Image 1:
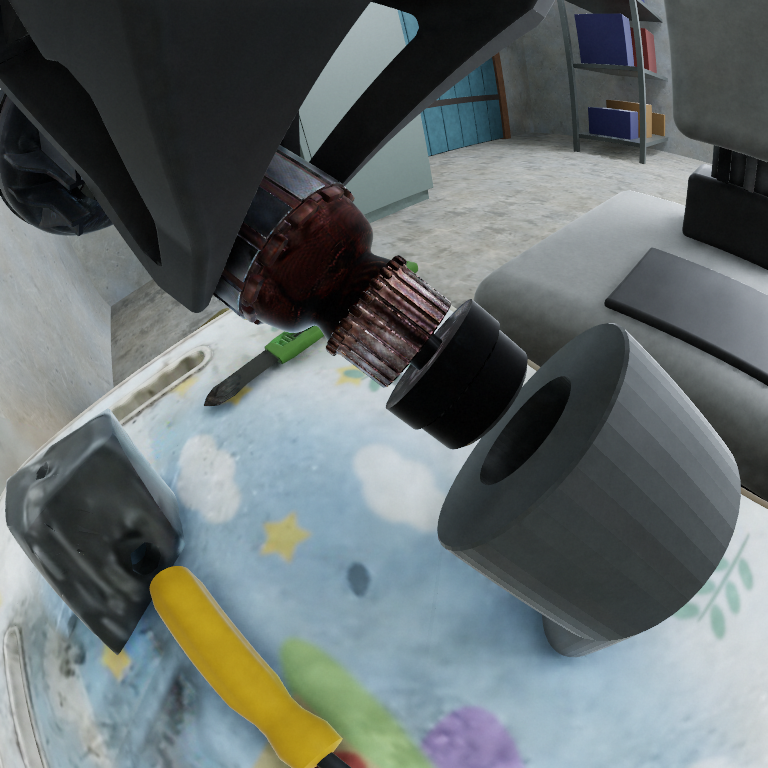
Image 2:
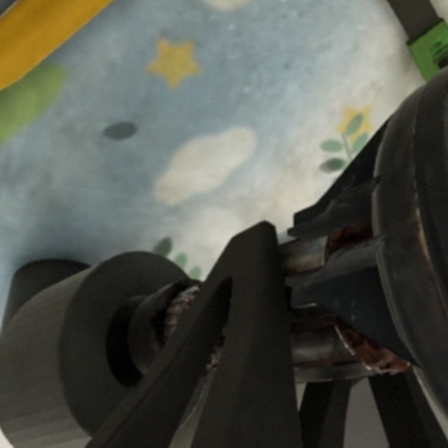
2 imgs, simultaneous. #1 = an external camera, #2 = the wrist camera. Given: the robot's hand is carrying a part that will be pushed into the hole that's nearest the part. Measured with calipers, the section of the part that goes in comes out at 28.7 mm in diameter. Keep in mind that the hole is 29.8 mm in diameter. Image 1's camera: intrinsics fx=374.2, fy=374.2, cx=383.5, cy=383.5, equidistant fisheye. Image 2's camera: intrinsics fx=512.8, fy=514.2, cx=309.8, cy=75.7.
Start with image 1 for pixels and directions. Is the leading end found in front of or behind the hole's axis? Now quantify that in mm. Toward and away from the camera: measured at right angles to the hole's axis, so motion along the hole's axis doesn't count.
0 mm

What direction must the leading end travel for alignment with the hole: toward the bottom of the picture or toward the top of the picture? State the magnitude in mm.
0 mm

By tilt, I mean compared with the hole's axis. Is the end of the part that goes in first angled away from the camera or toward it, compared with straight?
away
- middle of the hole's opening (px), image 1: [523, 429]
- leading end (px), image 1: [488, 401]
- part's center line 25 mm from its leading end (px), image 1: [397, 329]
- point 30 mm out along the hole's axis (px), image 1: [417, 343]
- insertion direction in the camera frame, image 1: [0.78, 0.62, -0.07]
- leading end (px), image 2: [163, 334]
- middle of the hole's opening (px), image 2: [145, 341]
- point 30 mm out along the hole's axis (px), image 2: [203, 321]
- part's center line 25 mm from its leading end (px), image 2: [205, 324]
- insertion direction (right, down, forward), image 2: [-0.77, 0.44, 0.46]
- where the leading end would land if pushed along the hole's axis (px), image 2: [144, 340]
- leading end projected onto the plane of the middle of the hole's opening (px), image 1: [523, 430]

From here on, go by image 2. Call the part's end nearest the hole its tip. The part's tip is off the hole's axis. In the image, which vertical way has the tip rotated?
Up

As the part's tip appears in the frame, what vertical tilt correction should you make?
Tip tilted down

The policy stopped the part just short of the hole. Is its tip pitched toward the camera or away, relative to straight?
Its tip is pitched away from the camera.

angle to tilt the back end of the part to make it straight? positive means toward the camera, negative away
-9°
